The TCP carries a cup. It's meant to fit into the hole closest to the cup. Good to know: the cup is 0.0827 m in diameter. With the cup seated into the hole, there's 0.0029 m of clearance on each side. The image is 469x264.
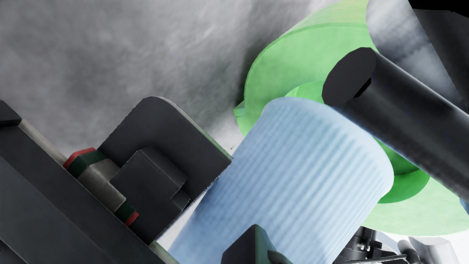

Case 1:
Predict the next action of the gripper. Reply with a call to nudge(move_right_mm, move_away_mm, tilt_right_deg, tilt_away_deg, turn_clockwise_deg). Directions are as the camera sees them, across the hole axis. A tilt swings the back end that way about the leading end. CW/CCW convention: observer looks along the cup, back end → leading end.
nudge(8.9, -3.8, -1, -10, 0)
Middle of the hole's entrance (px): (339, 147)
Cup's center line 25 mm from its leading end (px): (295, 181)
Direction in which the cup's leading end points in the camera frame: [0.64, -0.68, 0.36]
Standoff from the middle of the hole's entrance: 7.0 mm
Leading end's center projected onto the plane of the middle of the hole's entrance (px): (324, 142)
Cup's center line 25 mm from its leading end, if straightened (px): (297, 178)
